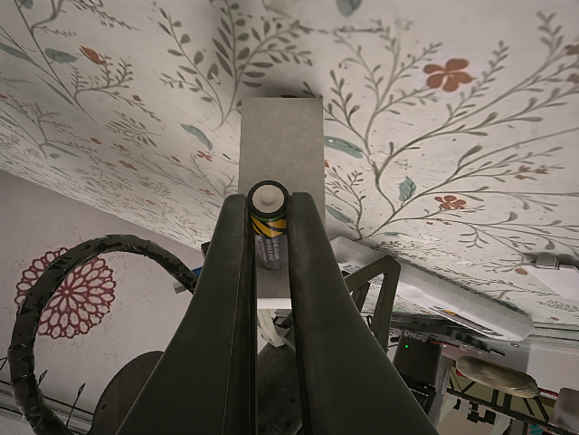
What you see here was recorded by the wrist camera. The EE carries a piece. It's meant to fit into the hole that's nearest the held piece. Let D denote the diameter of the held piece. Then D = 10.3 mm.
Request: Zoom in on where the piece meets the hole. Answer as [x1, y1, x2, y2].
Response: [220, 200, 340, 320]
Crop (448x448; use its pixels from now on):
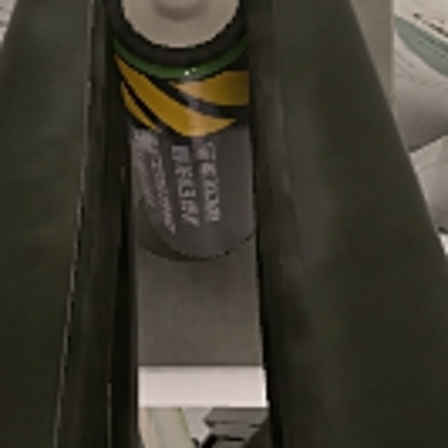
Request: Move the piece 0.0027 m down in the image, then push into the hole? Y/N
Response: No. That move goes the wrong way. Tilt the piece's back end 6 degrees down in the image, pivoting on its leading end. Shift the piece 0.0027 m up in the image. Then push it straight in.
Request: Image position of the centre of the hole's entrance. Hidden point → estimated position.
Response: (191, 176)
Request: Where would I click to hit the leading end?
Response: (204, 203)
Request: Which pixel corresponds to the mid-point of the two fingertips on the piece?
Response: (185, 48)
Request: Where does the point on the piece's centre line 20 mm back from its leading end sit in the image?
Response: (195, 124)
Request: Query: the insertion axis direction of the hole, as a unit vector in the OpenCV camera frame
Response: [0.00, 0.29, 0.96]
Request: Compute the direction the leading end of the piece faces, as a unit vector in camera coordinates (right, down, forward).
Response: [0.00, 0.39, 0.92]
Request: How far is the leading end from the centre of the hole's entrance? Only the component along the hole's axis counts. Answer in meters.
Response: Hard to tell from nearly end-on: probably 0.0000 to 0.0090 m. A look from the side would settle it.
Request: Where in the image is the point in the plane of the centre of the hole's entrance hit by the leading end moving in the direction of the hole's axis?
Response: (205, 205)
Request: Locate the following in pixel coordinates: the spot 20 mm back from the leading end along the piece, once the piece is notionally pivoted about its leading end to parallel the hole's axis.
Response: (195, 150)
